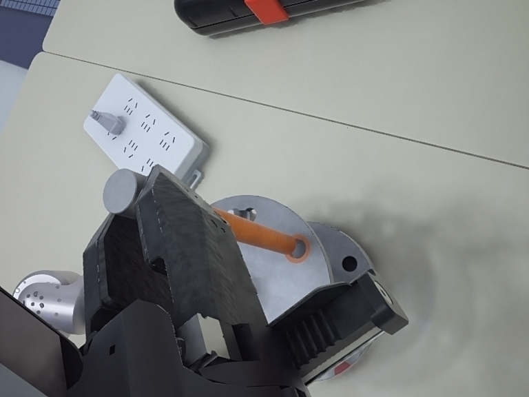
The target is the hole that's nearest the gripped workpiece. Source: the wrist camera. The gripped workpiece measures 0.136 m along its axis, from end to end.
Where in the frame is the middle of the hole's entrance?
(296, 248)

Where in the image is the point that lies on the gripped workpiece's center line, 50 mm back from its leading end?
(247, 232)

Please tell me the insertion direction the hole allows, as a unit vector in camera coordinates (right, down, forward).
[0.48, 0.22, 0.85]

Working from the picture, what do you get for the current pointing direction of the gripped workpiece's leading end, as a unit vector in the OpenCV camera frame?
[0.48, 0.23, 0.85]

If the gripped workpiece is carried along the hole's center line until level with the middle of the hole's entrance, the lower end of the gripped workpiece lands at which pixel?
(293, 246)

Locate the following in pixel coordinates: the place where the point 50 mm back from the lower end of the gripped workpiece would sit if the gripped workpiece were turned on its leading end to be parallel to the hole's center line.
(247, 233)

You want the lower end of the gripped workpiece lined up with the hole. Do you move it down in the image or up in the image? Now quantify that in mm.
down, 1 mm

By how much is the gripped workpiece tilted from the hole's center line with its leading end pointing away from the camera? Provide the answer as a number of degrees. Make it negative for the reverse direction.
0

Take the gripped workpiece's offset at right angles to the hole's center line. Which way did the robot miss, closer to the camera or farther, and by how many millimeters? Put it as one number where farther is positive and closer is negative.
+3 mm

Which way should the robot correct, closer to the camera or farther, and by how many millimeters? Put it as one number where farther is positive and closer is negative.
-3 mm

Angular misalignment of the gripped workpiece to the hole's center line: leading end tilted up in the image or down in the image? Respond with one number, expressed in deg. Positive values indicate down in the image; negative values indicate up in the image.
1

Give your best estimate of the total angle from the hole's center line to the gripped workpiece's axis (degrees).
1°
